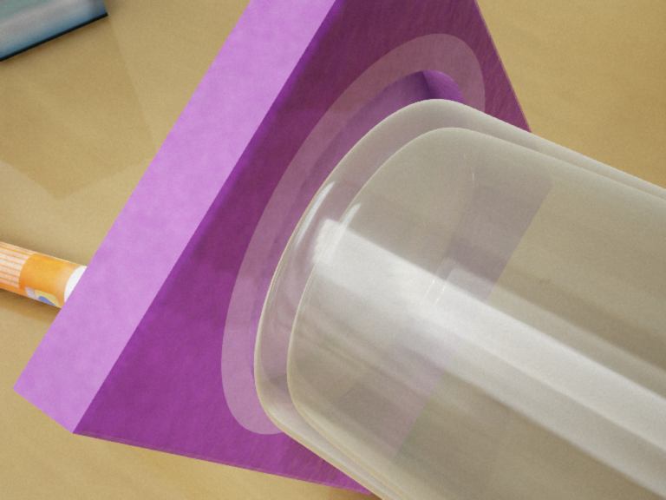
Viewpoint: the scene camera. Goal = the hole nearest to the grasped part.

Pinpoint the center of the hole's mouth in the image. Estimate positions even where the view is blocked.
(367, 243)

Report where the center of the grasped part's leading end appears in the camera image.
(361, 262)

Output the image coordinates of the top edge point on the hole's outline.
(455, 82)

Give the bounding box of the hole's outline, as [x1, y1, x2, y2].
[249, 70, 466, 402]

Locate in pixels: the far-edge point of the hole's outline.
(422, 274)

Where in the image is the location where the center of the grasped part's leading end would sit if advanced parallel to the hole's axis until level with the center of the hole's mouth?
(340, 250)

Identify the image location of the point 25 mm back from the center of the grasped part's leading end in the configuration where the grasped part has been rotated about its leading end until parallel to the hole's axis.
(459, 316)

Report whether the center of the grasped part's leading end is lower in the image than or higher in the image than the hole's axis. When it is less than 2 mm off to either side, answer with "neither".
lower

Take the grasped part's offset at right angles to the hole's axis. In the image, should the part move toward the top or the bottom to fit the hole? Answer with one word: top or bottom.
top

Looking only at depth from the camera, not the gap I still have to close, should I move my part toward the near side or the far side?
Toward the far side.

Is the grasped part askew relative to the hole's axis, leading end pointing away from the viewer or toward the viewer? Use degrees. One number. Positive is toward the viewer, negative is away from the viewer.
0

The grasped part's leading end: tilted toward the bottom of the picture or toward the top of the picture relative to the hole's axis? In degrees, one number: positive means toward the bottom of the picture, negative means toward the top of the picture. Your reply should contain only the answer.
0

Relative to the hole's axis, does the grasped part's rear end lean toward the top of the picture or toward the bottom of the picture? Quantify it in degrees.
0°

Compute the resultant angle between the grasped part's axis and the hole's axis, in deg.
0
